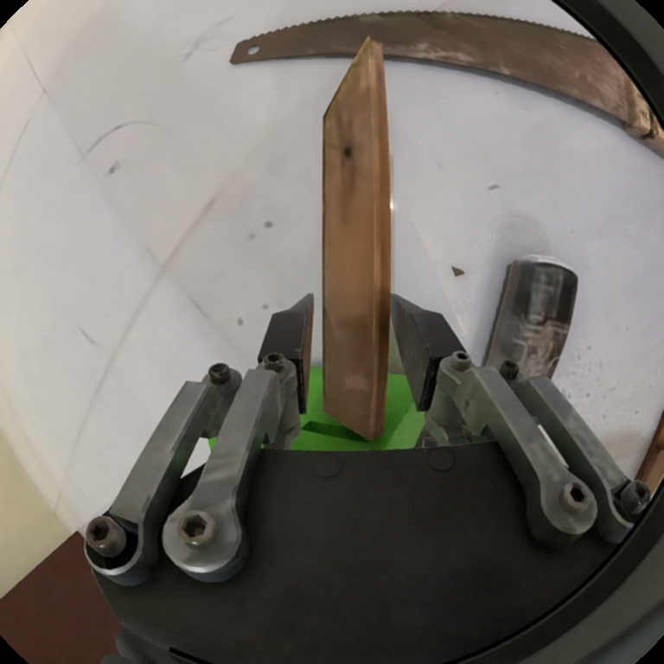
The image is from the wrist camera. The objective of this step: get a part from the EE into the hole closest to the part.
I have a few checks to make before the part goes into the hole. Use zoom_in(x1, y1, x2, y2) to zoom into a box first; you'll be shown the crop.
zoom_in(200, 140, 520, 460)
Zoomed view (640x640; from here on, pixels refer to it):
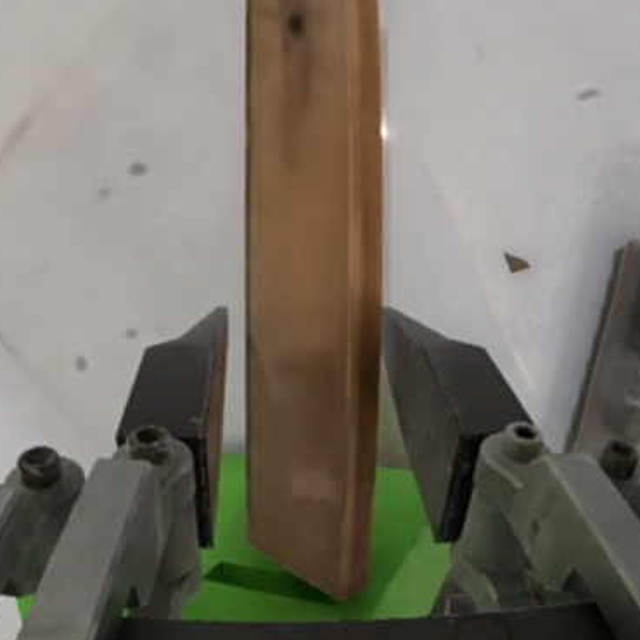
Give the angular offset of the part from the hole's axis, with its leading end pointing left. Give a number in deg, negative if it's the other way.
3.7
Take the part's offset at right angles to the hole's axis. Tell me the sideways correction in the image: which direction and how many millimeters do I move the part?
Left, 7.2 mm
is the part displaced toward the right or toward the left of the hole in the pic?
toward the right
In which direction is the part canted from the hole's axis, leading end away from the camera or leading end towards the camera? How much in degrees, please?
towards, 0.9°
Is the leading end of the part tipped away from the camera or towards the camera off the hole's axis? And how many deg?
towards, 0.9°
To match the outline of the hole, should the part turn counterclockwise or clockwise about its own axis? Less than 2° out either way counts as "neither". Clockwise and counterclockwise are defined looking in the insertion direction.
counterclockwise
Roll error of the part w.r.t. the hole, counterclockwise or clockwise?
clockwise
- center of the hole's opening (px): [273, 582]
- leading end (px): [303, 568]
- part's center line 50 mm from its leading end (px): [308, 353]
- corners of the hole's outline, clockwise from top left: [200, 578], [221, 561], [350, 584], [335, 606]
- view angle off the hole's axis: 60.2°
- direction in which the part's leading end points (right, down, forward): [0.00, 0.98, 0.18]
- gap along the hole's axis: 3.7 mm
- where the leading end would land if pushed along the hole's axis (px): [304, 581]
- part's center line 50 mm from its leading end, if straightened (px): [293, 354]
